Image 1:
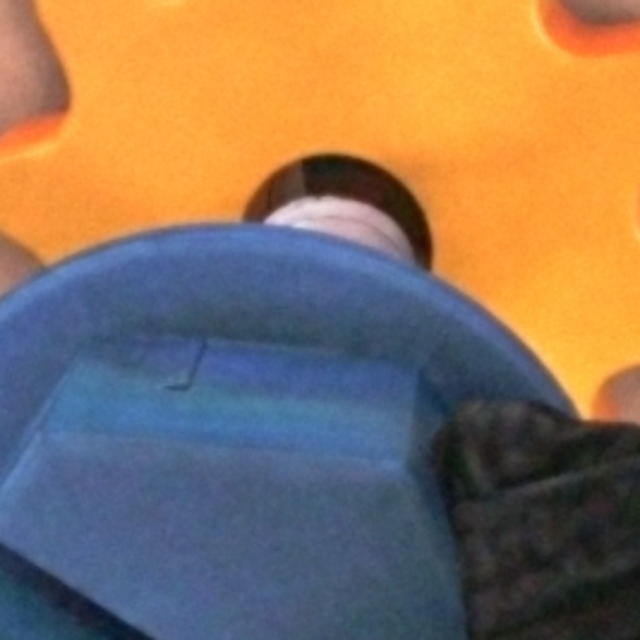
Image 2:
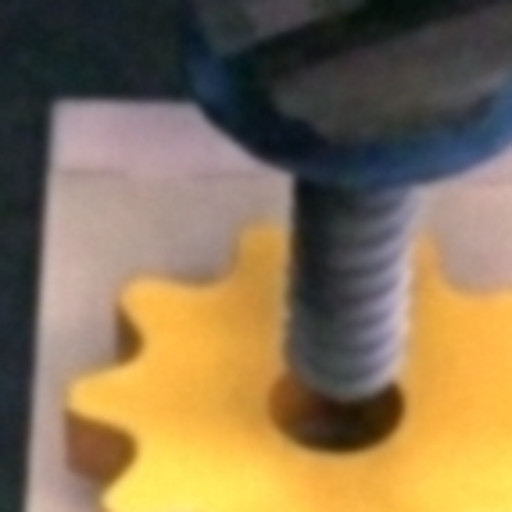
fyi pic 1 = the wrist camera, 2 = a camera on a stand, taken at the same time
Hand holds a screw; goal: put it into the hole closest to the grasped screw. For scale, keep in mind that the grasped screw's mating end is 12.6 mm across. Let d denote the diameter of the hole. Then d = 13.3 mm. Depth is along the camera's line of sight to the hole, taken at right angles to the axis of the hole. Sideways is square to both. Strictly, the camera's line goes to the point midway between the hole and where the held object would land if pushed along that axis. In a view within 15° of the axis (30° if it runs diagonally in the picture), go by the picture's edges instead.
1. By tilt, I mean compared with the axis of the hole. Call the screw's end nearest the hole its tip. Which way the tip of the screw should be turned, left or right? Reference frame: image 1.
It should be turned to the right.

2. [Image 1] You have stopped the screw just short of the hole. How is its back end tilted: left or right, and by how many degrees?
Right, 4.9°

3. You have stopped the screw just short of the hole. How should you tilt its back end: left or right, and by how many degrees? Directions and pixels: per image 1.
Left, 4.9°

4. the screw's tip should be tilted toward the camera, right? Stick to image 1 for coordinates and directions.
yes
